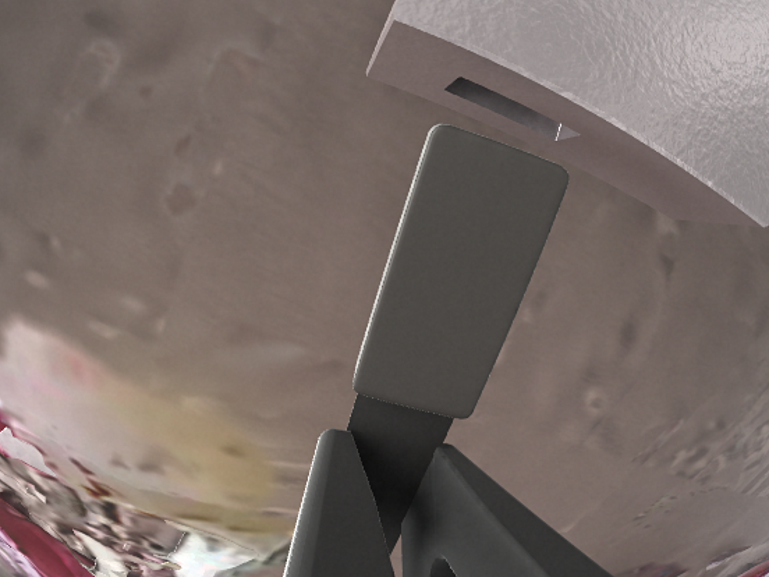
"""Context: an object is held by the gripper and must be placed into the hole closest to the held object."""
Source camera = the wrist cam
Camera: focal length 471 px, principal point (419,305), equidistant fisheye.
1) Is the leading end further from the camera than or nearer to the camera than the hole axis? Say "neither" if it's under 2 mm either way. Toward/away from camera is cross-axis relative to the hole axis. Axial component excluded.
Nearer
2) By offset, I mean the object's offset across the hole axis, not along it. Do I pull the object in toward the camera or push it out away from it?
Push it out away from the camera, 5.4 mm.
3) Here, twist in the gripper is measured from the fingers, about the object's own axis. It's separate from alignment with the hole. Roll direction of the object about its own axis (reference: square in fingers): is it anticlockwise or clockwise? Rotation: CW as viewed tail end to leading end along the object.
Anticlockwise
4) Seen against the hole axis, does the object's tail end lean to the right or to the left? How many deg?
Left, 1°
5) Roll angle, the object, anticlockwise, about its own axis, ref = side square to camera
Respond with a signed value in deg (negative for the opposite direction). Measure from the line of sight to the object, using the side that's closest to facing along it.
-12
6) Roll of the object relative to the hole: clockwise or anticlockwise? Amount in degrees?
Anticlockwise, 8°
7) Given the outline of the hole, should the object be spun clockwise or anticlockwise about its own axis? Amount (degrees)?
Clockwise, 8°
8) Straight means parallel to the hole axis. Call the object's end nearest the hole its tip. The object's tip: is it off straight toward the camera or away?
Toward, by 15°.
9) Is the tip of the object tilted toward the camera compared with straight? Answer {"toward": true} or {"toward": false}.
{"toward": true}
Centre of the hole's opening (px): (512,110)
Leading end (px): (502,143)
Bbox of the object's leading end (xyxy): [432, 119, 574, 170]
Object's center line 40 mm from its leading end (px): (387,459)
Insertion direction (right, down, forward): [0.32, -0.94, -0.12]
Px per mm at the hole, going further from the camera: 2.9
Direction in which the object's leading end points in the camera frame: [0.30, -0.88, -0.36]
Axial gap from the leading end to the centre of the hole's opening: 5.5 mm
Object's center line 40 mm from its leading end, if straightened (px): (375,507)
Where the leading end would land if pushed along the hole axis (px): (518,94)
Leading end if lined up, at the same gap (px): (497,155)
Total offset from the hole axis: 5.4 mm
